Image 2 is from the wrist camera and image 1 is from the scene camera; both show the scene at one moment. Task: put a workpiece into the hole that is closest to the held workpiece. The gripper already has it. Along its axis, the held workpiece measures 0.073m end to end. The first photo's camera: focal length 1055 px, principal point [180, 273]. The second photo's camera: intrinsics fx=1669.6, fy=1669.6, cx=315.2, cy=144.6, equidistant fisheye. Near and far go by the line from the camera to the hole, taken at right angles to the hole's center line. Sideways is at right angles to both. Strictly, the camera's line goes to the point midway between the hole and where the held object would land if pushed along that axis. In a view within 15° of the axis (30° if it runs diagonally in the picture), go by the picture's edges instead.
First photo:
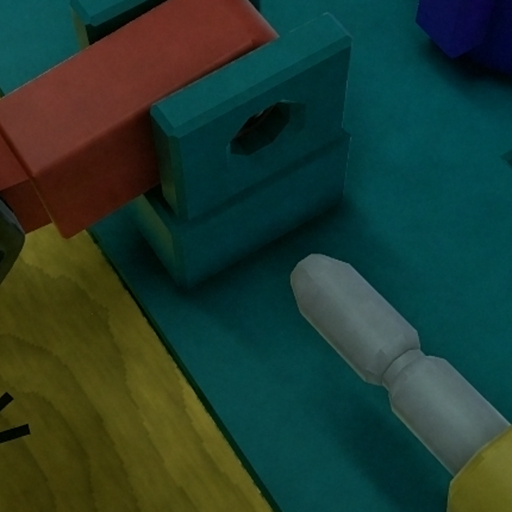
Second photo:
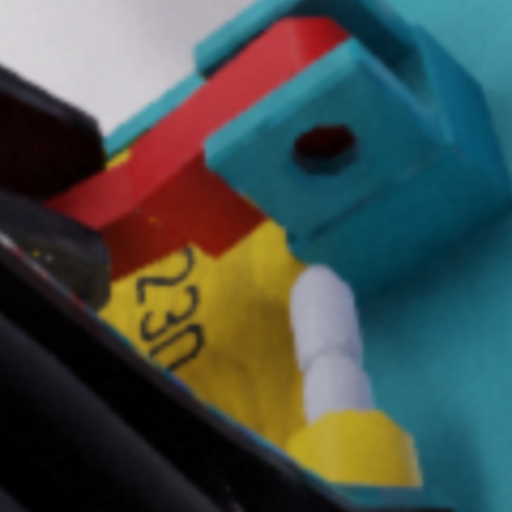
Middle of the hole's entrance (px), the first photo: [265, 135]
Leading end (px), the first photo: [304, 267]
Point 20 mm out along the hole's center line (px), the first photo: [350, 245]
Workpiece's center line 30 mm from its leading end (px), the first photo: [469, 437]
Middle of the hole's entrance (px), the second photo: [327, 156]
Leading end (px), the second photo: [317, 279]
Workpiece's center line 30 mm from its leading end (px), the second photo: [343, 430]
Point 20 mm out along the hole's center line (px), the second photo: [345, 257]
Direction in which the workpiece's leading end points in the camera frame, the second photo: [-0.11, -0.55, 0.83]
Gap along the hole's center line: 18.9 mm
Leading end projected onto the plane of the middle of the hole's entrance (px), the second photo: [301, 184]
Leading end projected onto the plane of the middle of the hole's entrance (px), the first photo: [227, 163]
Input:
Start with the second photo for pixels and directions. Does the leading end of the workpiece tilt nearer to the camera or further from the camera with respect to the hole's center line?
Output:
Further
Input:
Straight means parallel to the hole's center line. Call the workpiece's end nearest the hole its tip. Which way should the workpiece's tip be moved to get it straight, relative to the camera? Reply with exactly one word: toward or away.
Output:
toward
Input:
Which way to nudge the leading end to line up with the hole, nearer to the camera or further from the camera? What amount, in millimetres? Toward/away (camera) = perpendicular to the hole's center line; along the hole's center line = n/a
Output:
Nearer, 4.7 mm
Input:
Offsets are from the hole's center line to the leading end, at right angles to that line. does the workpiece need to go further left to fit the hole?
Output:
no
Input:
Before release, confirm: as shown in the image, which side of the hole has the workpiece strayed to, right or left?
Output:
Left
